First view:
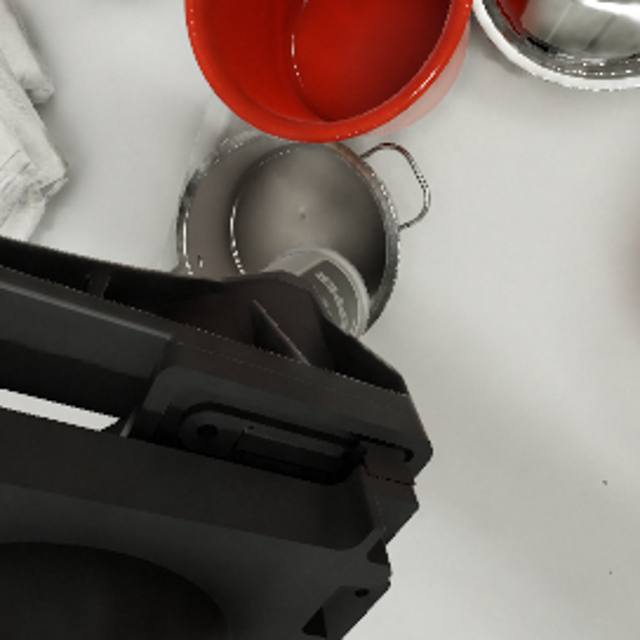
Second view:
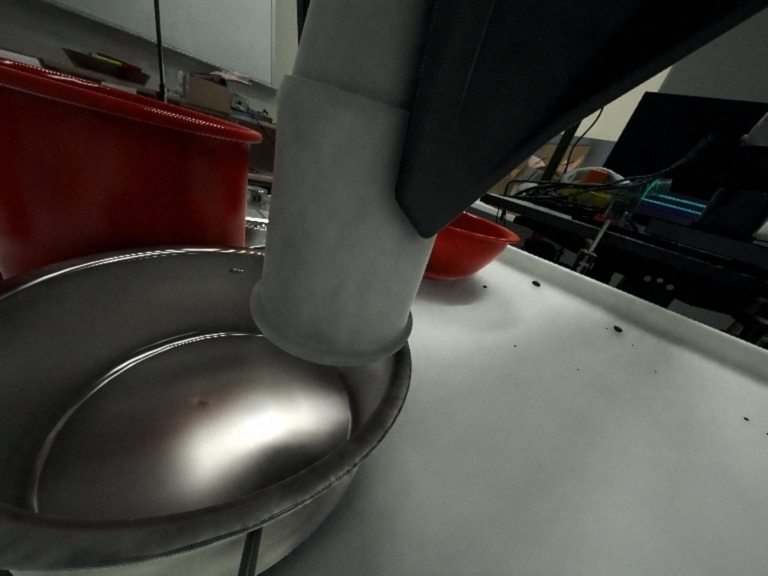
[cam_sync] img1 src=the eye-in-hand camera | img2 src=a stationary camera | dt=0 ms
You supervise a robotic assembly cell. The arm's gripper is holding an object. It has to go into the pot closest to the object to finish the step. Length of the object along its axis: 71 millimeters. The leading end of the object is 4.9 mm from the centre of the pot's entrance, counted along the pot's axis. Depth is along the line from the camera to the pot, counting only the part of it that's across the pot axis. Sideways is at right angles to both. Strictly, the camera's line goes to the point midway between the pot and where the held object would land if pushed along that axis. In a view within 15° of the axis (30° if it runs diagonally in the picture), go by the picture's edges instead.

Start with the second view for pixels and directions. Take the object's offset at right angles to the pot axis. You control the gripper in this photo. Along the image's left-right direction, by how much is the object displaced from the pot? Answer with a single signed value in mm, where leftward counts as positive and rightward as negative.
-26 mm
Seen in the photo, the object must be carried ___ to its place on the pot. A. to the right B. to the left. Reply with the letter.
B
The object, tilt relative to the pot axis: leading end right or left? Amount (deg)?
1 degree right
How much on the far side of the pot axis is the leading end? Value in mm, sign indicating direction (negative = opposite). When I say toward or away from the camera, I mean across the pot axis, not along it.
2
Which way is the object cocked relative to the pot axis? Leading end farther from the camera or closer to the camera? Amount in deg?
6 degrees farther
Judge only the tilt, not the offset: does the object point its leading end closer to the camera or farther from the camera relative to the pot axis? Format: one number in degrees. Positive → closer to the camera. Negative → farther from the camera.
-6
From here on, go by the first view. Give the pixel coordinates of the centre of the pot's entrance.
(279, 246)
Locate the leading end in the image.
(314, 300)
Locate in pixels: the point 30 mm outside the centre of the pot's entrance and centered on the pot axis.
(248, 259)
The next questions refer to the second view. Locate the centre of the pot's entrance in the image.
(236, 315)
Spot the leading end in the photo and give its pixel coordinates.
(336, 307)
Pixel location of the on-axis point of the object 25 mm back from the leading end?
(354, 228)
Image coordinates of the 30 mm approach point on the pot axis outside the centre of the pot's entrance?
(241, 203)
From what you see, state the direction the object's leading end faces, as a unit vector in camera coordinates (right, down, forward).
[-0.27, 0.82, 0.50]
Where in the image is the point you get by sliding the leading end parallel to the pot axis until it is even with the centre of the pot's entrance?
(333, 320)
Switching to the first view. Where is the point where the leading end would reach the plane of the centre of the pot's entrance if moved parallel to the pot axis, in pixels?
(318, 297)
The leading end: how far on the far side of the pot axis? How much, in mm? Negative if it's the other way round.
-4
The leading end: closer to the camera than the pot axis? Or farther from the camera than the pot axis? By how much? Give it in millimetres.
4 mm closer
